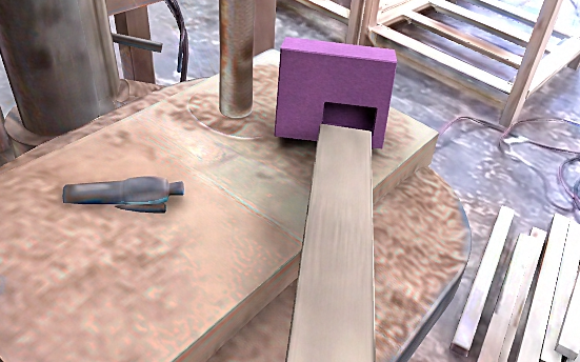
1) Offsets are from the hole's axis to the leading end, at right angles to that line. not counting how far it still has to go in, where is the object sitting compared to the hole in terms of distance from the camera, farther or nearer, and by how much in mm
farther, 2.8 mm

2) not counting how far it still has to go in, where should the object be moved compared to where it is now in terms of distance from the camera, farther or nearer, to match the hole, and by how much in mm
nearer, 2.8 mm

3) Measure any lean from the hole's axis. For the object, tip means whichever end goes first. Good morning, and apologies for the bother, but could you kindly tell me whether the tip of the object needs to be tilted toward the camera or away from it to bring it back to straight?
Away

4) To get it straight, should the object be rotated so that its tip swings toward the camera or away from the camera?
Away from the camera

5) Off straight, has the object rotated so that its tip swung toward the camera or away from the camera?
Toward the camera

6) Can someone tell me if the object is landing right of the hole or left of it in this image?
It's landing left of it.

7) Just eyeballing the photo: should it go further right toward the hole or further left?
It should go further right.

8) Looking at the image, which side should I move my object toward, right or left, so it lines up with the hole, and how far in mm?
Right, 2.4 mm

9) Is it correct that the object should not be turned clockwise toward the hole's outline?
Yes

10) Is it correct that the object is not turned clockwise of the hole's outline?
No

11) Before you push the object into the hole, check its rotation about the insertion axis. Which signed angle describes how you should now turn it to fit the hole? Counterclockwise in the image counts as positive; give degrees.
+2°
